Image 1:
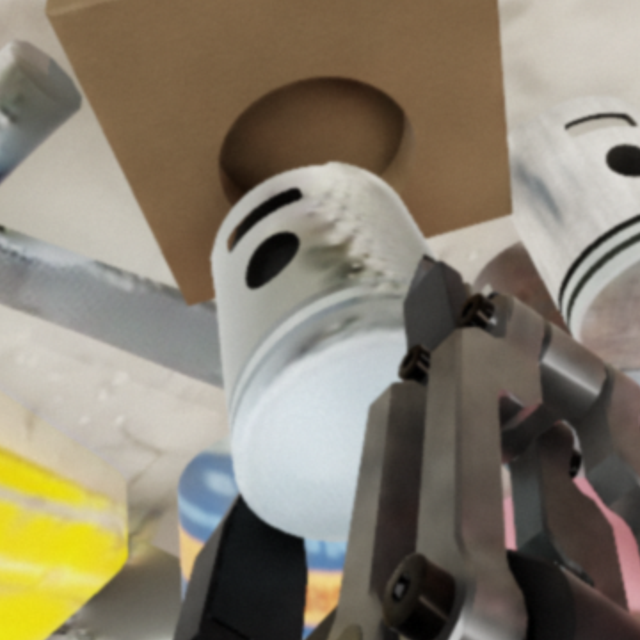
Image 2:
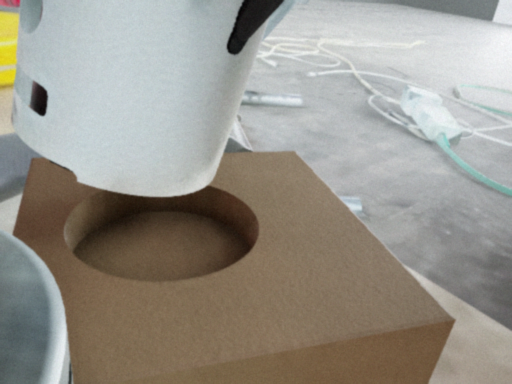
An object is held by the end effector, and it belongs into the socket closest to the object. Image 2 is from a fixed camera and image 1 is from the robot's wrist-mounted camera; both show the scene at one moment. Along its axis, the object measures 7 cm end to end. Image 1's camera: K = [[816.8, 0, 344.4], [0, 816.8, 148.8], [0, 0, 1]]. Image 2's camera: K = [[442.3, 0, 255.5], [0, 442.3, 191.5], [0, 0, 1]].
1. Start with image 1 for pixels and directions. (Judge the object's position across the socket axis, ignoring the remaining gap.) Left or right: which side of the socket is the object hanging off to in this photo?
left
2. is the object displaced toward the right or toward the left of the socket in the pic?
toward the left
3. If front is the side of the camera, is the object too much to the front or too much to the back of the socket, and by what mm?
Too much to the back, 12 mm.
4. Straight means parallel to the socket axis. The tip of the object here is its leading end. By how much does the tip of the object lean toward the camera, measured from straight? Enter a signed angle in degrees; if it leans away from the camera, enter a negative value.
-11°
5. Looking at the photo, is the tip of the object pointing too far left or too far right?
It's pointing too far left.
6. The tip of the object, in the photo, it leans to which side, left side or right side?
left
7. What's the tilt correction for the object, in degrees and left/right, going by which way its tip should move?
3° right
